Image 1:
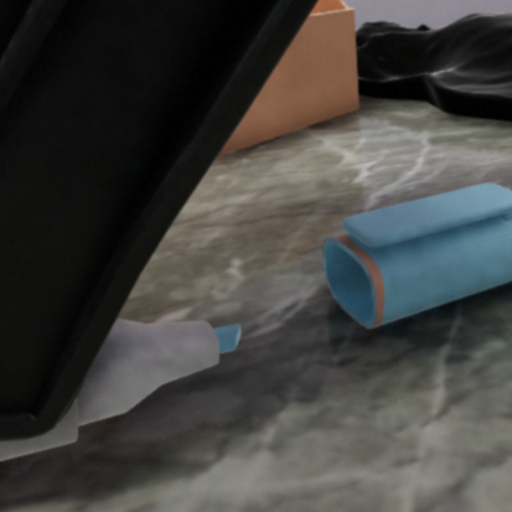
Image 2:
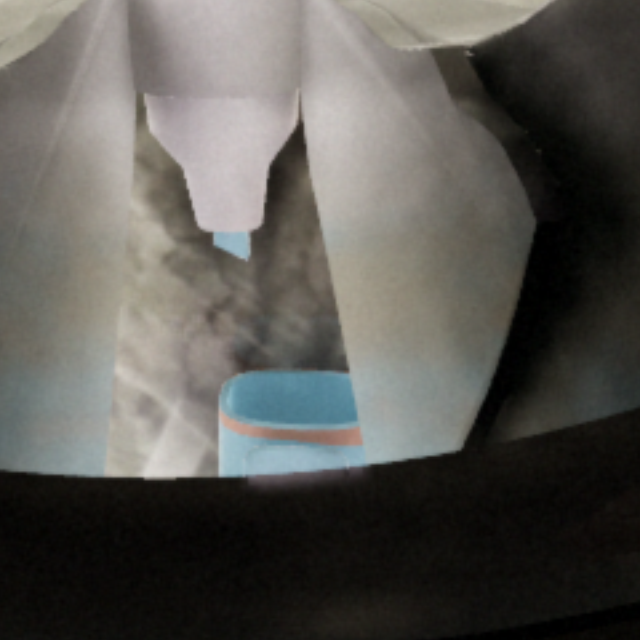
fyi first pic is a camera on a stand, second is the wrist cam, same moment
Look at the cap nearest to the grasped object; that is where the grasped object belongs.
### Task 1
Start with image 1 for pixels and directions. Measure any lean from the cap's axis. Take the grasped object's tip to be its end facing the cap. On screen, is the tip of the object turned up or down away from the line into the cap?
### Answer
down
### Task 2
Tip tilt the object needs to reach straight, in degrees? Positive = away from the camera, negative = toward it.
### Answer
-6°
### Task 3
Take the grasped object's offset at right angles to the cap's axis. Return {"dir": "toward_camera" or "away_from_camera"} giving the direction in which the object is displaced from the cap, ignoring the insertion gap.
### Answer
{"dir": "toward_camera"}
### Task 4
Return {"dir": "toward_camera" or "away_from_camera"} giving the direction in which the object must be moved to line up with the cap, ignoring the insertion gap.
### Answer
{"dir": "away_from_camera"}
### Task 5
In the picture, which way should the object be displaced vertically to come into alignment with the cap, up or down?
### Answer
Up
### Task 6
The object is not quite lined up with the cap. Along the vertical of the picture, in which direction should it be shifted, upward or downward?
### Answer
Upward
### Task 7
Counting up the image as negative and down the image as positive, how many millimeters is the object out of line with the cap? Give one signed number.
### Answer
+3.4 mm
